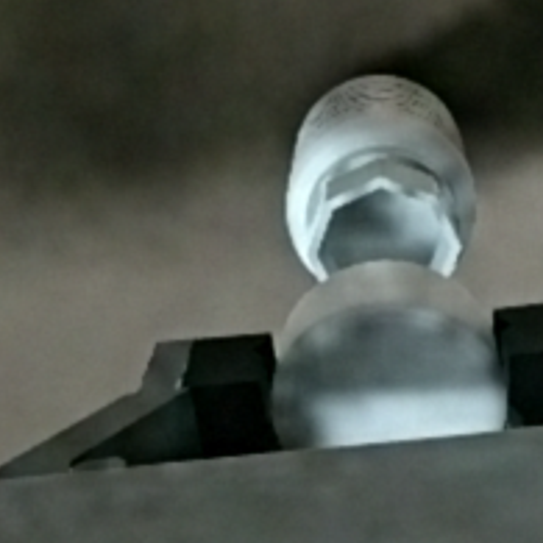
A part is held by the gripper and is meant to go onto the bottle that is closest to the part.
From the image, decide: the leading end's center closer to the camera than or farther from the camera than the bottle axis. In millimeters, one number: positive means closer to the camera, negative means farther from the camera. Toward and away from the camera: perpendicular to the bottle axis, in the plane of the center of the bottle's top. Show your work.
Leading end at [387, 361], bottle at [383, 251]
Gap along the axis ≈ 29.8 mm
Pushed straight on, it lands at [384, 275]
Its miss has a component of 23.5 px farther from the camera
Scale that way ≈ 5.83 px/mm
Offset = 23.5 / 5.83 = 4.0 mm
Answer: -4.0
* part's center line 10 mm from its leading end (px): [388, 396]
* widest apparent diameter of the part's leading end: 218 px
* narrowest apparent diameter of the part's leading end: 194 px
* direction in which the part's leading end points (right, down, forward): [0.00, -0.44, 0.90]
